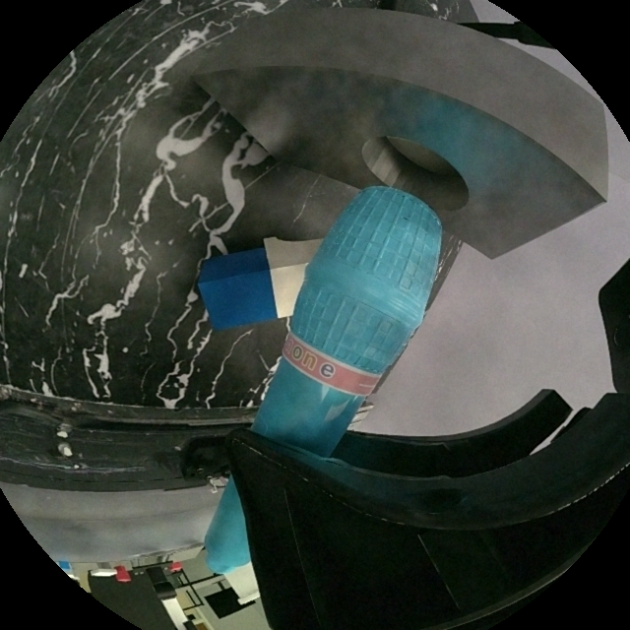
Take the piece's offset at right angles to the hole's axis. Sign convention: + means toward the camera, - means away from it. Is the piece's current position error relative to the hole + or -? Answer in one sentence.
The error is -.

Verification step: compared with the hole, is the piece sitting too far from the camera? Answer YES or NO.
YES

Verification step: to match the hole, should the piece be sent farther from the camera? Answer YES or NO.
NO

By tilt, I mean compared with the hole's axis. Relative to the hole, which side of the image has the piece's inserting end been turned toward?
Left

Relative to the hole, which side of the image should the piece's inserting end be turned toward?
Right

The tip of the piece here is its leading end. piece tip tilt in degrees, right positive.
-4

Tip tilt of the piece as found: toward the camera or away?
As found, the tip is tilted 8° away from the camera.

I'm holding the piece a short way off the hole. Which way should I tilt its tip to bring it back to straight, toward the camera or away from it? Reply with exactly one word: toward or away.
toward

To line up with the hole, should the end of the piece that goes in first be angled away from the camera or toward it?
toward
